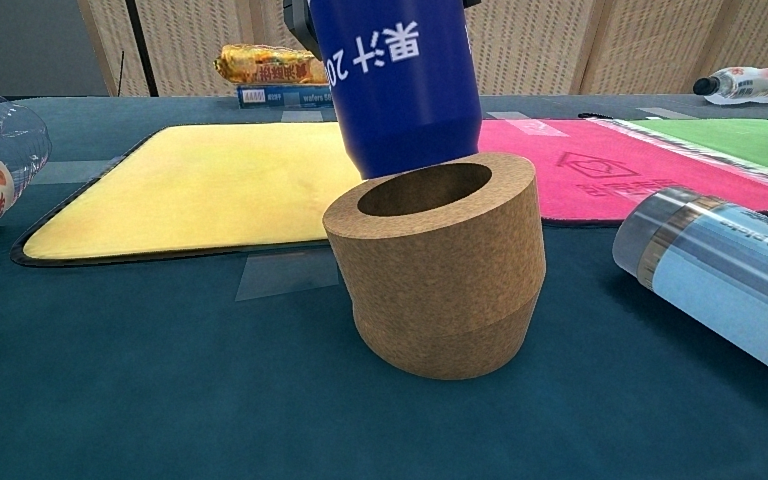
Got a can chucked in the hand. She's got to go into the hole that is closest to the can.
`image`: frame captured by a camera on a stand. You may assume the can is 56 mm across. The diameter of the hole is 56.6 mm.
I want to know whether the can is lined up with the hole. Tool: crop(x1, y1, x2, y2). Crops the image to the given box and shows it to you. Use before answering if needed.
crop(290, 0, 620, 330)
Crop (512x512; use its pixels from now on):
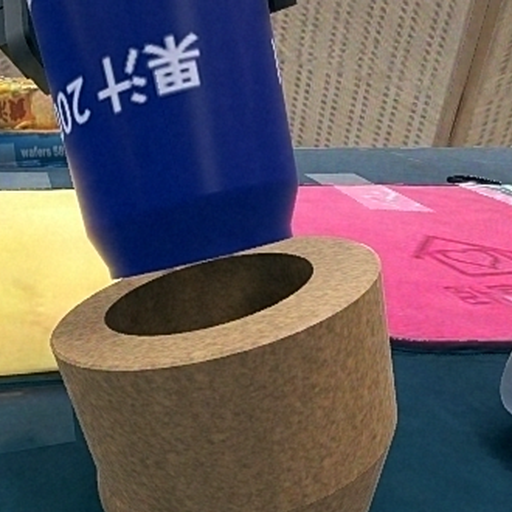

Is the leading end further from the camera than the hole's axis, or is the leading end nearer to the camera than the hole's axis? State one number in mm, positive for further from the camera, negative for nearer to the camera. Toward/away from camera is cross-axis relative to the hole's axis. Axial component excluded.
+2.5

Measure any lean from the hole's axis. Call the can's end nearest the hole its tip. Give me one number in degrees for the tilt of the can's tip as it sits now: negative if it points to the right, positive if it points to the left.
+1.8°

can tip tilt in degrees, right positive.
-1.8

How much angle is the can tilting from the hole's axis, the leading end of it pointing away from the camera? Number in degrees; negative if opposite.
-12.5

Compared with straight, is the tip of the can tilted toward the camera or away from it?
The tip is tilted 12.5° toward the camera.
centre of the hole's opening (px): (204, 289)
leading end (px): (200, 258)
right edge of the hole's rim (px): (310, 262)
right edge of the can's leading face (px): (292, 236)
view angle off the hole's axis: 72.6°
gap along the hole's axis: 8.0 mm
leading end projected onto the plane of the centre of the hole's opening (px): (206, 286)
